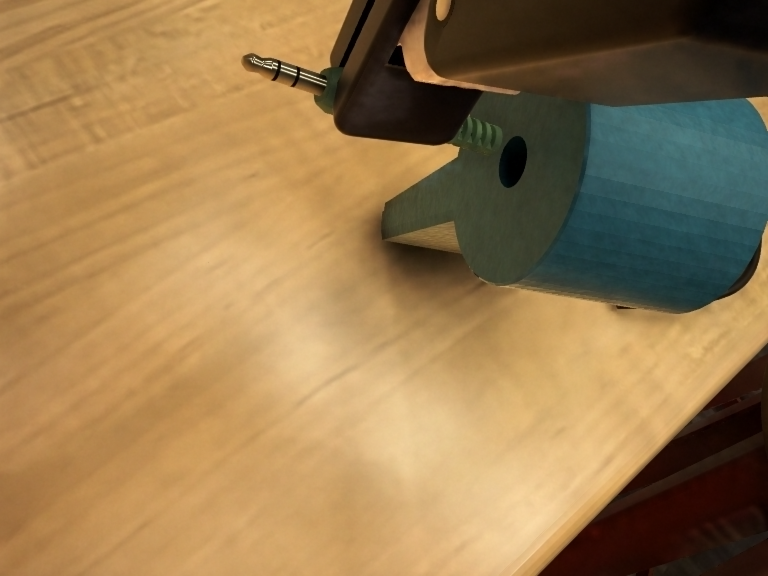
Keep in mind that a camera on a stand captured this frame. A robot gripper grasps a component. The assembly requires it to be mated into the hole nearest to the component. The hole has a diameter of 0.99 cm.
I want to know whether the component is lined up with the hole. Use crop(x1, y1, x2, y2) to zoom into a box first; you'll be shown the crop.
crop(430, 90, 560, 220)
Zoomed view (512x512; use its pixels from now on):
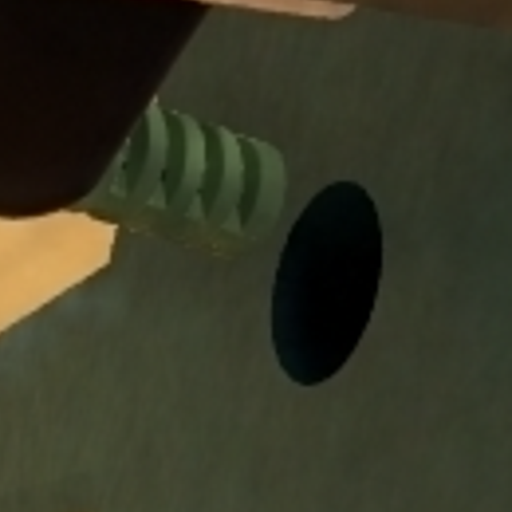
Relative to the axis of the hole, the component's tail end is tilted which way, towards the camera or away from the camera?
towards
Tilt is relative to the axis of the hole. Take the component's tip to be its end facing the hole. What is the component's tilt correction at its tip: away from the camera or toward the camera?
The tip needs 5° toward the camera.
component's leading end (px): [250, 202]
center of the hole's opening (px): [325, 283]
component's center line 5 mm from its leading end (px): [165, 174]
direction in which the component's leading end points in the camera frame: [0.85, 0.19, 0.50]
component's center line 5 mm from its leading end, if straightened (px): [158, 181]
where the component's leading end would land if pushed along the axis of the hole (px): [341, 223]
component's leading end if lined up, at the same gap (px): [234, 263]
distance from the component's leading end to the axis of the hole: 2.9 mm
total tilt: 7 degrees
